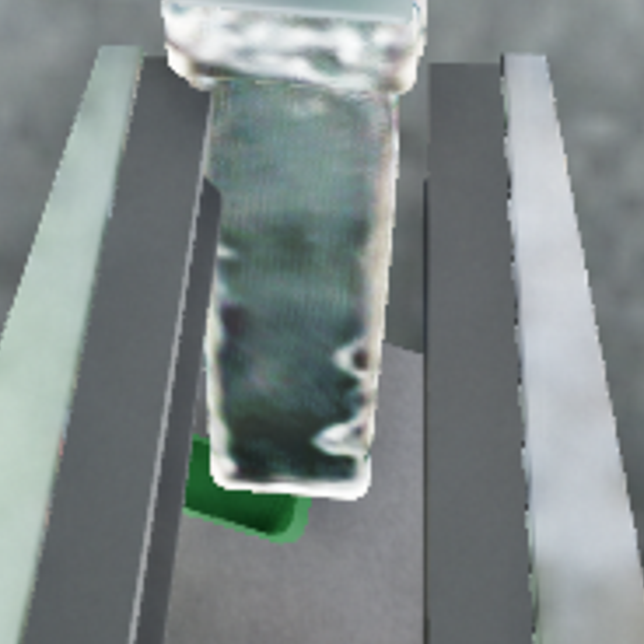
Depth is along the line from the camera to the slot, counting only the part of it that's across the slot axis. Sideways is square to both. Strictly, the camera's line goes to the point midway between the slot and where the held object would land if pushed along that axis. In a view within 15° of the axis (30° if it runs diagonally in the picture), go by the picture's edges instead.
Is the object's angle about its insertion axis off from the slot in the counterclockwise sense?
Yes.
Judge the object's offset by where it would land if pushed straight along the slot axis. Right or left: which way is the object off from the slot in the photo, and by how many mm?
Right, 8.7 mm
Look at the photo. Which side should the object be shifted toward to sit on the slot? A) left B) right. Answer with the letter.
A
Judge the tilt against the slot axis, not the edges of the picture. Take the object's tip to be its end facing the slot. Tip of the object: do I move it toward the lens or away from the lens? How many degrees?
Toward the lens, 6°
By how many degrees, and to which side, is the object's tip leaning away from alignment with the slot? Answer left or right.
13 degrees, right
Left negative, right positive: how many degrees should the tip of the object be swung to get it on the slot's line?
-13°
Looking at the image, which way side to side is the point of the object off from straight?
Right
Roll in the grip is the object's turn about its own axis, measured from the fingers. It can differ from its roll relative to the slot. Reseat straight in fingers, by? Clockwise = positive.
-3°
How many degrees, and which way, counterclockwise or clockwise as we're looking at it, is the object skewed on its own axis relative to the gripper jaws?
3 degrees clockwise
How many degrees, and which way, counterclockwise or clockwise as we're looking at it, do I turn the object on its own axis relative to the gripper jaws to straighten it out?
3 degrees counterclockwise
